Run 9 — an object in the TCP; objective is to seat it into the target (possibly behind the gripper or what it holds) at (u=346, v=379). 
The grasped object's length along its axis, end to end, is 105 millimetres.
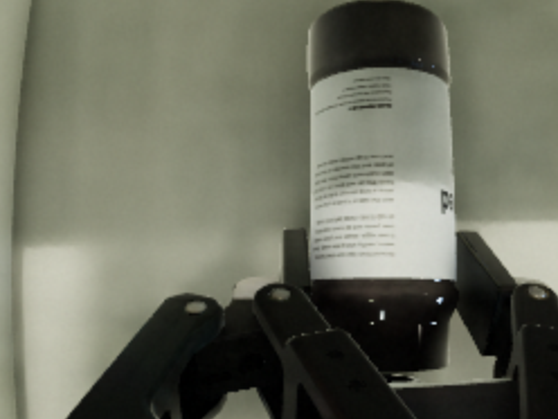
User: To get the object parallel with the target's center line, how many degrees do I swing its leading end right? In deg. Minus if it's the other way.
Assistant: 1
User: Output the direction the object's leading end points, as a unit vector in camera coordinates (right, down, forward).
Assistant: [-0.02, 0.99, -0.12]
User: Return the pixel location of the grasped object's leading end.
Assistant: (381, 364)
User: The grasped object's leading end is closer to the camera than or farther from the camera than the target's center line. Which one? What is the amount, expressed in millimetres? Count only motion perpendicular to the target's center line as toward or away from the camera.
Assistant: Can't tell exactly from this view: somewhere between 18 mm closer and 7 mm farther. I'd look again from closer, or from another side.
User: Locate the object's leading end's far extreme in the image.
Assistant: (379, 358)
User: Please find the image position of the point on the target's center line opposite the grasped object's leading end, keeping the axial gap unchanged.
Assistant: (346, 363)
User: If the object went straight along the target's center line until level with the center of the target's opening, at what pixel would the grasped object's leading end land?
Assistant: (381, 380)
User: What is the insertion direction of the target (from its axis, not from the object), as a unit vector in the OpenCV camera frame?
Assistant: [-0.01, 0.99, -0.14]
